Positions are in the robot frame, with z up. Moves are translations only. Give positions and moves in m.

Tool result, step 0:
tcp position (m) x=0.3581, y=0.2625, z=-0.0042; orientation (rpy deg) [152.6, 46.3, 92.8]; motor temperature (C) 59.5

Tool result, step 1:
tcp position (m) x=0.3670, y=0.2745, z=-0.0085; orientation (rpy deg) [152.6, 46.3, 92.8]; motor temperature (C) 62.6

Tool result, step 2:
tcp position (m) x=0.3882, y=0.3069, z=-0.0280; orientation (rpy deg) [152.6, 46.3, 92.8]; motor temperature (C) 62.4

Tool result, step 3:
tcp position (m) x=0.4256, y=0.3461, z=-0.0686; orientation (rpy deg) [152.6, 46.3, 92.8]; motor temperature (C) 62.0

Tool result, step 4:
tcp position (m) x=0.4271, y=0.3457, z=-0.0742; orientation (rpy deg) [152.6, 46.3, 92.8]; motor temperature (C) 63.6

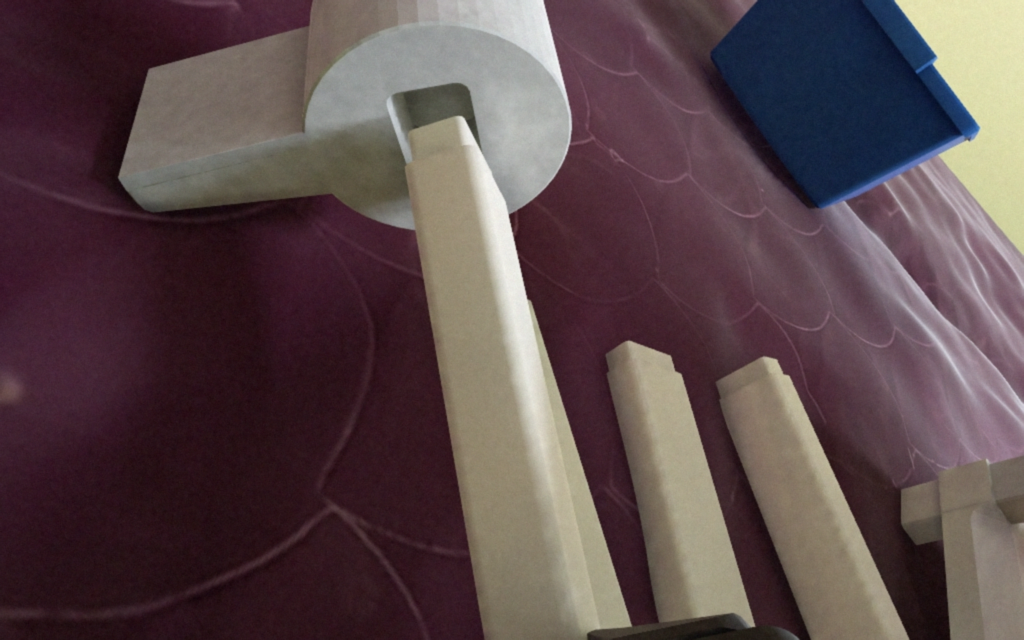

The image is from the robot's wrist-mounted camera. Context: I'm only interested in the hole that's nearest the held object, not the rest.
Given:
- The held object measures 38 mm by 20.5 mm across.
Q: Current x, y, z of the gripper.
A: x=0.4271, y=0.3457, z=-0.0742
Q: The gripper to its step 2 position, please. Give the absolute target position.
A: x=0.3882, y=0.3069, z=-0.0280
